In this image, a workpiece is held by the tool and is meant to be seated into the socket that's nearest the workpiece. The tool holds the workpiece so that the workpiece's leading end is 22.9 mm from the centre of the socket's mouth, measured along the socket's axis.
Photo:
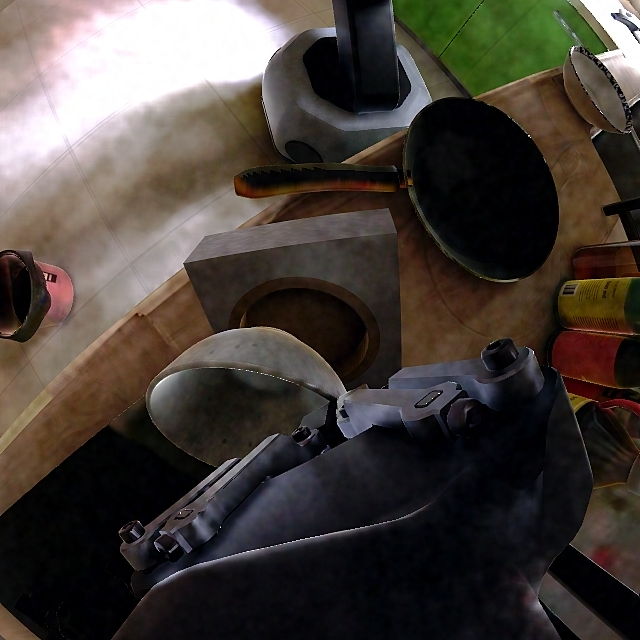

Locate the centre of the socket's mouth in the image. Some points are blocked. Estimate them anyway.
[302, 342]

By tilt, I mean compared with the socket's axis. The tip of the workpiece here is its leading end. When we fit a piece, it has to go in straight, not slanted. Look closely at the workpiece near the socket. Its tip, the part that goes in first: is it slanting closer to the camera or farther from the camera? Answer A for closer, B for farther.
A

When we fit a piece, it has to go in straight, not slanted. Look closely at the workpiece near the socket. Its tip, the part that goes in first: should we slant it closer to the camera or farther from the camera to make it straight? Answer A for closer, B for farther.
B

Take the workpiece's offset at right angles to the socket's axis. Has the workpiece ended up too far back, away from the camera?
No

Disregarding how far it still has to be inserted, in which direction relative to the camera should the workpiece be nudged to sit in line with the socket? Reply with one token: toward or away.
away

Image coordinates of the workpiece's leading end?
[268, 356]

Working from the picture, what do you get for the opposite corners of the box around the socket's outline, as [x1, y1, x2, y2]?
[239, 288, 368, 384]

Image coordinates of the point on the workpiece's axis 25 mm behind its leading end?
[261, 388]

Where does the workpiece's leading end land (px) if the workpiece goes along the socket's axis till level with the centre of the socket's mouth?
[274, 332]

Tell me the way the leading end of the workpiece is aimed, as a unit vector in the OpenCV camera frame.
[0.06, -0.65, 0.76]

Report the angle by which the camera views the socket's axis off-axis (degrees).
43

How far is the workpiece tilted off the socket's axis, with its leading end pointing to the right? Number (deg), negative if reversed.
0

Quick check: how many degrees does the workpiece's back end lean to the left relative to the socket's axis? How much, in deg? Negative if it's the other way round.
0
